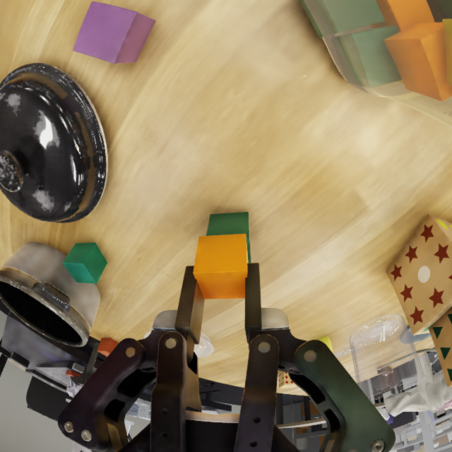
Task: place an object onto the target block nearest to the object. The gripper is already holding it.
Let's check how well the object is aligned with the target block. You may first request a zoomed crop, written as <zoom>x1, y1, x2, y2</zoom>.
<zoom>190, 170, 300, 280</zoom>
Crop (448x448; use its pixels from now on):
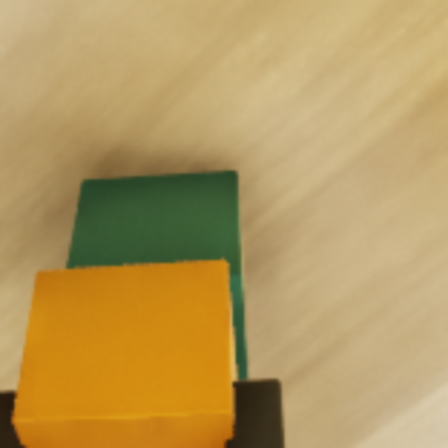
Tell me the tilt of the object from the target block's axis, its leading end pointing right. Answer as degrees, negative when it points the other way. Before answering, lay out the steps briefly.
Leading end at (141, 327)
20 mm back along its center line: (135, 442)
If it were straight, that would be at (133, 434)
The difference has a component of 3.0 px right
At about 7.69 px/mm, that's 3.0 / 7.69 = 0.4 mm
Its tail end leans asin(0.4 / 20) = 1° that way, so its leading end points left
=> -1
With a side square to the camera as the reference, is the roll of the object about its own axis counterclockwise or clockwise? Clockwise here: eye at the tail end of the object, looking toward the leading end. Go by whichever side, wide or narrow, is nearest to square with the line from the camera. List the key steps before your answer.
Across its leading end, its midline runs from (52, 331) to (232, 322)
Square to the camera, that would run from (51, 321) to (232, 331)
So it's rolled about 9° counterclockwise
=> counterclockwise
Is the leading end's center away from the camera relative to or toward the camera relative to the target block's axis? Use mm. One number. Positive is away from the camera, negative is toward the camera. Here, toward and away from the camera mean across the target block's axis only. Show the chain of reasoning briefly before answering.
Leading end at (141, 327), target block at (160, 343)
Gap along the axis ≈ 1.5 mm
Pushed straight on, it lands at (142, 319)
Its miss has a component of 21.8 px toward the camera
Scale that way ≈ 4.87 px/mm
Offset = 21.8 / 4.87 = 4.5 mm
=> -4.5
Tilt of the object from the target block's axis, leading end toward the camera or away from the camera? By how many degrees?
toward, 5°
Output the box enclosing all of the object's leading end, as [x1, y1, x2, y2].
[35, 257, 237, 386]
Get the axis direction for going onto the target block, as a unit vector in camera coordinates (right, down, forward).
[0.05, -0.62, 0.78]
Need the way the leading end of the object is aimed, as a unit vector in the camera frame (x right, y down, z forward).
[0.04, -0.68, 0.73]
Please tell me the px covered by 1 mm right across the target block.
6.7
